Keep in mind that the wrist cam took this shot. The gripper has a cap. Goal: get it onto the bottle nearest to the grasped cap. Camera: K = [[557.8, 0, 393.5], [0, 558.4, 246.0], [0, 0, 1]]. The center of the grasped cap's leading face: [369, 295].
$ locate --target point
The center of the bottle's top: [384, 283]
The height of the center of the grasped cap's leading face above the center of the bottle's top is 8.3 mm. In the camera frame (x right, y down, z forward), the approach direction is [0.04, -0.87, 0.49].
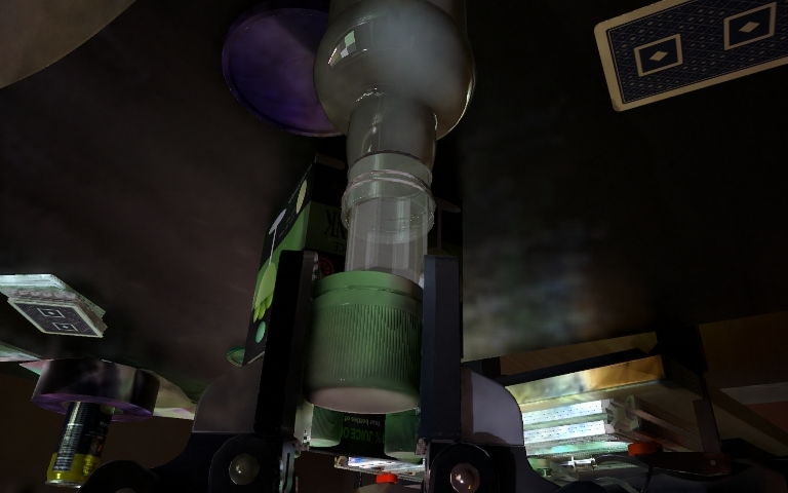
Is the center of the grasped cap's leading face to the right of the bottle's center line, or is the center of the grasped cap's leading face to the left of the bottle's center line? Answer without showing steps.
Left

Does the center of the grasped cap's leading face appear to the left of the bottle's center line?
Yes

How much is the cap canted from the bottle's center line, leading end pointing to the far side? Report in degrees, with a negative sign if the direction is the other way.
-1

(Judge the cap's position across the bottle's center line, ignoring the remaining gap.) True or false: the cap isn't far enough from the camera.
True

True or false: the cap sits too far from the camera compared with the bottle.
False

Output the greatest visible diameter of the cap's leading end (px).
115

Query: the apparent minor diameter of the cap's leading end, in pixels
46

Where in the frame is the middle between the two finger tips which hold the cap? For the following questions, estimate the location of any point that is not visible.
[371, 271]

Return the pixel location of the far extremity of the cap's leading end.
[368, 316]

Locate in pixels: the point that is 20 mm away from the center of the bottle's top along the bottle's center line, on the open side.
[380, 363]

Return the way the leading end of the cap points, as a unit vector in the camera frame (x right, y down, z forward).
[0.04, -0.88, 0.48]

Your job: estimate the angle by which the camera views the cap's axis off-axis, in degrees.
66

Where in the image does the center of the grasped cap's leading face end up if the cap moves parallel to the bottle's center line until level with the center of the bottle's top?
[371, 261]

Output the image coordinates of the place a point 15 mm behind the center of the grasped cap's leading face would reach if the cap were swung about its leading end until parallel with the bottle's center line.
[365, 362]

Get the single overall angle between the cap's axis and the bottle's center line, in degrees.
1
